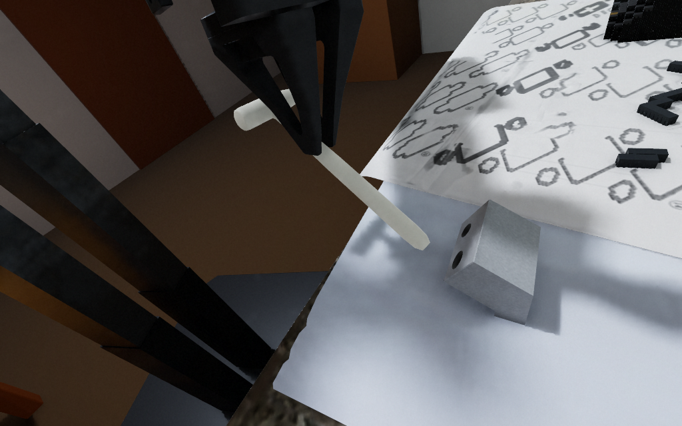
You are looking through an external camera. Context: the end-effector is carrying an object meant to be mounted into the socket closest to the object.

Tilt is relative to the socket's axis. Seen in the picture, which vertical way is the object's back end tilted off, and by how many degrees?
Up, 12°
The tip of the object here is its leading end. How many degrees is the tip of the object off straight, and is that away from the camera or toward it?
9°, toward the camera
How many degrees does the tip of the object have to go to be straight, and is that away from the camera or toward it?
9°, away from the camera
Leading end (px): (426, 246)
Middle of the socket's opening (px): (457, 259)
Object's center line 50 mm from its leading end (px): (363, 190)
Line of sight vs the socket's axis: 72°
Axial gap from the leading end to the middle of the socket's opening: 19 mm
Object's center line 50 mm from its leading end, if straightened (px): (352, 203)
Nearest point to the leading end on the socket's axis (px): (428, 243)
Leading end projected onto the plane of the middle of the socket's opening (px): (455, 263)
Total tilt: 15°
